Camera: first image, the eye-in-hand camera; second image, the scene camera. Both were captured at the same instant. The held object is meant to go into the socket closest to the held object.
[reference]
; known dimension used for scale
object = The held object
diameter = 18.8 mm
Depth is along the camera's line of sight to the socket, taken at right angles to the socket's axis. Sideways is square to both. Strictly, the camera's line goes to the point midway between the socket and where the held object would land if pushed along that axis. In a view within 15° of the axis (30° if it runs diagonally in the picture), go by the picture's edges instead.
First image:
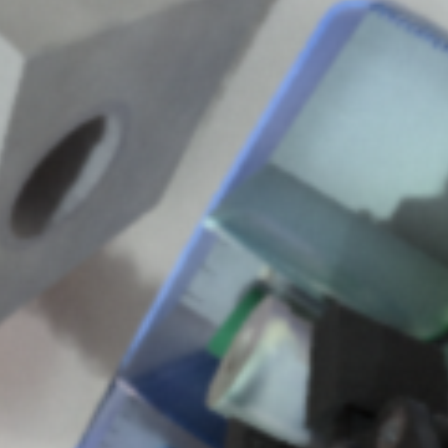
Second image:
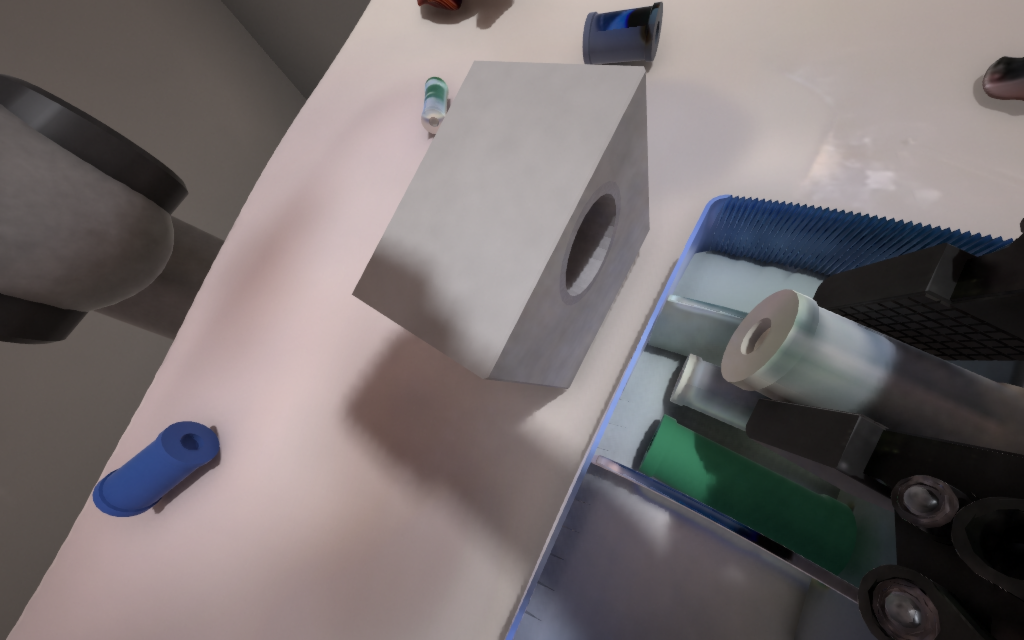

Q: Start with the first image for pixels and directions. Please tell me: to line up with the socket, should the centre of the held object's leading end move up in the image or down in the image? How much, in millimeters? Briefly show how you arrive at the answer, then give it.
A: Leading end at (238, 351), socket at (67, 178)
Gap along the axis ≈ 35.2 mm
Pushed straight in, it lands at (62, 201)
Its miss has a component of 20.8 px down in the image
Scale that way ≈ 6.51 px/mm
Offset = 20.8 / 6.51 = 3.2 mm
Answer: 3.2 mm up
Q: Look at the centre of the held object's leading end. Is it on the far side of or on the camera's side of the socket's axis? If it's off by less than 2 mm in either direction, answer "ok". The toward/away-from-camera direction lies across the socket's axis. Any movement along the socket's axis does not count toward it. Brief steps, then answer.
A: The first image: leading end at (238, 351), socket at (67, 178)
The second image: leading end at (755, 336), socket at (592, 247)
Let g be the gap along the axis, d the offset away from the first image's camera, and s the offset downward in the first image
s ≈ 3.2 mm
In the first image it looks 34.7 mm out along the axis: 0.93 g + 0.36 d - 0.01 s = 34.7
In the second image it looks 5.9 mm across the axis (down is positive): 0.93 d + 0.36 s = 5.9
Solving: g = 35.4 mm, d = 5.1 mm
Answer: far side
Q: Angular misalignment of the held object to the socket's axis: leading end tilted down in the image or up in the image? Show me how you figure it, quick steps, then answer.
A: Leading end at (238, 351)
10 mm back along its center line: (297, 382)
If it were straight, that would be at (292, 392)
The difference has a component of 11.1 px up in the image
At about 6.72 px/mm, that's 11.1 / 6.72 = 1.7 mm
Its back end leans asin(1.7 / 10) = 10° that way, so its leading end points down in the image
Answer: down
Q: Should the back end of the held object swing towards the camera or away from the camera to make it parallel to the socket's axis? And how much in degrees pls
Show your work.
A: If it were straight, the held object would be seen about 90° from end-on
It's seen about 100° from end-on
Its back end leans 100 - 90 = 10° away from the camera, so its leading end points towards the camera
Answer: 10° towards
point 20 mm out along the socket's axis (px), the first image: (168, 265)
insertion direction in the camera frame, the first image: [-0.79, -0.59, 0.17]
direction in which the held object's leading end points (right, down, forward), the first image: [-0.85, -0.52, -0.06]
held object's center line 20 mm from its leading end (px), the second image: (878, 393)
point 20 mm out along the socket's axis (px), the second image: (682, 277)
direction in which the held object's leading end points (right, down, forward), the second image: [-0.85, -0.47, 0.23]
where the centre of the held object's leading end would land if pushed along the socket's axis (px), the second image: (581, 272)
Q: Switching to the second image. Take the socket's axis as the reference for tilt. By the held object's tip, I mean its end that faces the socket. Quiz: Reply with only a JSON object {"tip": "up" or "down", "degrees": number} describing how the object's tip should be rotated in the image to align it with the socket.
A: {"tip": "down", "degrees": 6}
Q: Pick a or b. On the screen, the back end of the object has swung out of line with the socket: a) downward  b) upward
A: a
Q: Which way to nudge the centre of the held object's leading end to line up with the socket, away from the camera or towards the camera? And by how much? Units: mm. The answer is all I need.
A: 0.9 mm away
